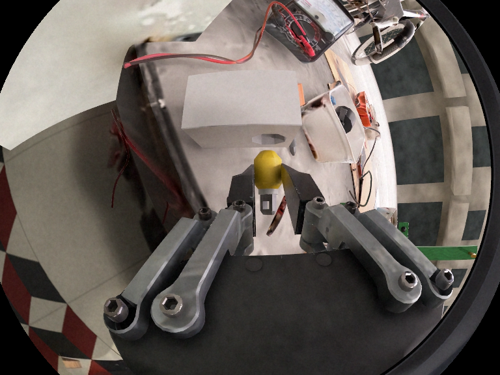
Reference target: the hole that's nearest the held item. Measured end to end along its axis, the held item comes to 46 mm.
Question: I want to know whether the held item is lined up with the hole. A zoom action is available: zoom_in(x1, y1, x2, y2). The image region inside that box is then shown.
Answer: zoom_in(180, 110, 320, 250)
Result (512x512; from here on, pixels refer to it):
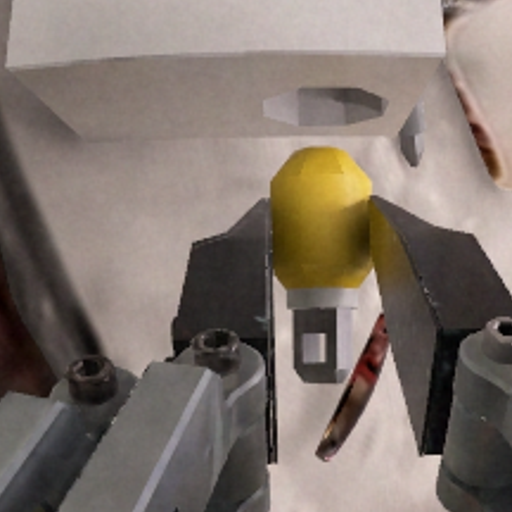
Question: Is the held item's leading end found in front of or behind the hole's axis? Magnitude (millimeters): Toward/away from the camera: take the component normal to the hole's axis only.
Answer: 1.5 mm behind
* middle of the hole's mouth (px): (325, 108)
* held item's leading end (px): (318, 152)
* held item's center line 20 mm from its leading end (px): (320, 249)
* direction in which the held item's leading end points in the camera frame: [-0.01, -1.00, 0.07]
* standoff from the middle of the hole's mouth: 9.0 mm
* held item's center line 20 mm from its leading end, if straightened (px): (320, 250)
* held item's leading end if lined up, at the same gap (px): (326, 150)
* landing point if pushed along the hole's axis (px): (317, 110)
